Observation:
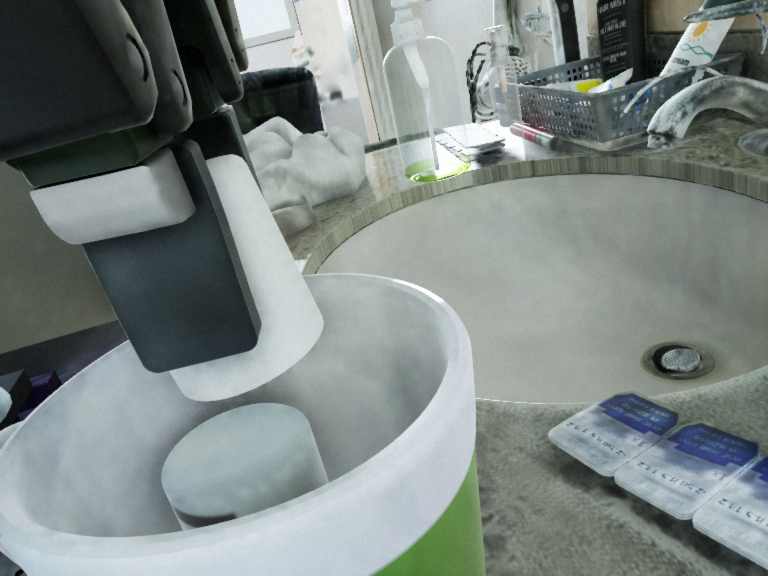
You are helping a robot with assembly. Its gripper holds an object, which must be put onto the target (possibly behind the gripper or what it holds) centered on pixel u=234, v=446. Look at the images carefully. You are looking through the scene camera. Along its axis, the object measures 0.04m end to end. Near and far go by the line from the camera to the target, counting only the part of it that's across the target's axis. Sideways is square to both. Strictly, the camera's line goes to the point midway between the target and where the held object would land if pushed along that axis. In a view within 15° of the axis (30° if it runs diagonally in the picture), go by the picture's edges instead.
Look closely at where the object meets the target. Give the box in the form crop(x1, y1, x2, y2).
crop(120, 226, 470, 576)
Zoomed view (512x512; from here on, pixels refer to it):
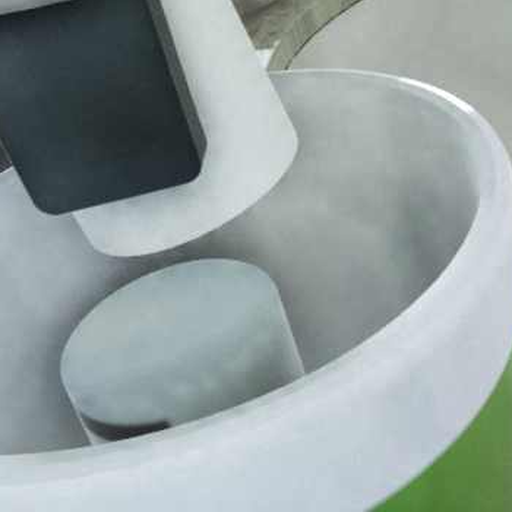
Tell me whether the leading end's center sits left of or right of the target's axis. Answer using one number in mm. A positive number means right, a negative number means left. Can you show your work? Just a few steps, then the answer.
Leading end at (193, 182), target at (167, 322)
Gap along the axis ≈ 19.4 mm
Pushed straight on, it lands at (230, 285)
Its miss has a component of 72.3 px right
Scale that way ≈ 6.6 px/mm
Offset = 72.3 / 6.6 = 11.0 mm
Final answer: 11.0
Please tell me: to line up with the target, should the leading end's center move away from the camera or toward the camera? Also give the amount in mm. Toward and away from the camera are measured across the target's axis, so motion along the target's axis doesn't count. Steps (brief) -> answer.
Leading end at (193, 182), target at (167, 322)
Gap along the axis ≈ 19.4 mm
Pushed straight on, it lands at (230, 285)
Its miss has a component of 9.0 px away from the camera
Scale that way ≈ 3.47 px/mm
Offset = 9.0 / 3.47 = 2.6 mm
Final answer: 2.6 mm toward
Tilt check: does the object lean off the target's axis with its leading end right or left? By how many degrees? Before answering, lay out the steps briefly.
Leading end at (193, 182)
10 mm back along its center line: (163, 128)
If it were straight, that would be at (173, 125)
The difference has a component of 9.9 px left
At about 6.99 px/mm, that's 9.9 / 6.99 = 1.4 mm
Its upper end leans asin(1.4 / 10) = 8° that way, so its leading end points right
Final answer: 8° right
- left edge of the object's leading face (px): (87, 240)
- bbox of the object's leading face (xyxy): [89, 120, 298, 257]
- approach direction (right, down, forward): [0.22, 0.89, 0.40]
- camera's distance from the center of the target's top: 14.7 cm
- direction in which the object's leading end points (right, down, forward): [0.36, 0.85, 0.40]
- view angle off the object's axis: 67°
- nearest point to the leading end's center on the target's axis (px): (125, 217)
